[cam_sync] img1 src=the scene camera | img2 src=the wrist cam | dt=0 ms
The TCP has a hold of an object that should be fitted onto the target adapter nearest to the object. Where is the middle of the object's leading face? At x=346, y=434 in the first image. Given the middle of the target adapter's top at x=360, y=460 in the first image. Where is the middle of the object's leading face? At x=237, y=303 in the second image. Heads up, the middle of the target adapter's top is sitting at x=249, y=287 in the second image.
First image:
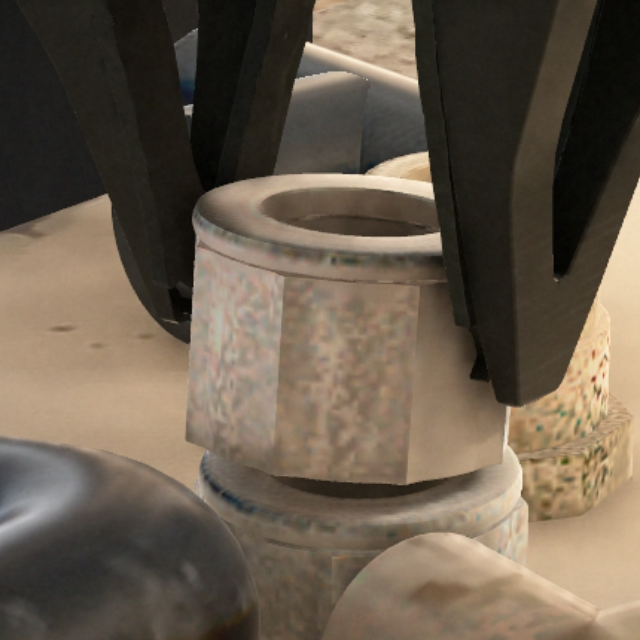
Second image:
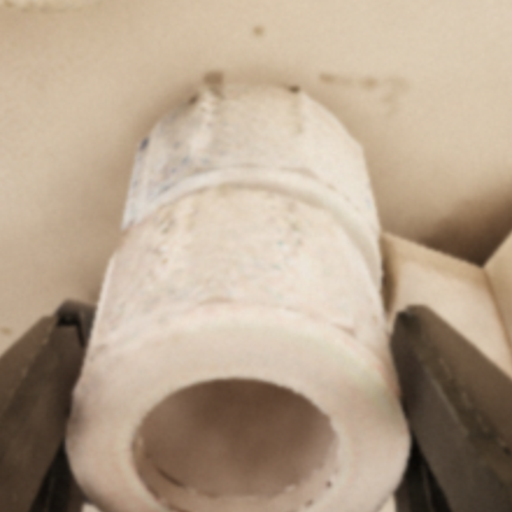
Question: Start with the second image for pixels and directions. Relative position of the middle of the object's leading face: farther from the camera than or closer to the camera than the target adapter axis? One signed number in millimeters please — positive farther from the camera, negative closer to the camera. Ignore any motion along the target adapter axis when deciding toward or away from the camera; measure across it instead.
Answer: 0.4

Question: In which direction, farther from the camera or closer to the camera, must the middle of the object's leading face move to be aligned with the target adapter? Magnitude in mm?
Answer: closer, 0.4 mm

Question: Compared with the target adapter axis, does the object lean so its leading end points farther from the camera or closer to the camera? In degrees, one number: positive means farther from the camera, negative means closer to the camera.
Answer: 6

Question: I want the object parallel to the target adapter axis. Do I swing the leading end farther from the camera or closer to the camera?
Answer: closer
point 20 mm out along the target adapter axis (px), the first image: x=362, y=299
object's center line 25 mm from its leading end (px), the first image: x=359, y=227
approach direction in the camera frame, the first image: [-0.02, 0.94, 0.34]
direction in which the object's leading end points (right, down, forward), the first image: [-0.07, 0.96, 0.26]
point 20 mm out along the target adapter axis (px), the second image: x=250, y=398
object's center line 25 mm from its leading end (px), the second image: x=236, y=442
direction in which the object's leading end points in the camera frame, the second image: [0.02, -0.48, 0.88]
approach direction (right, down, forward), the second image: [0.02, -0.57, 0.82]
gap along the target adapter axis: 3.0 mm
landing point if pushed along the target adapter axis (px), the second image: x=237, y=289
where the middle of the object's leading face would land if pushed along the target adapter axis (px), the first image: x=346, y=458
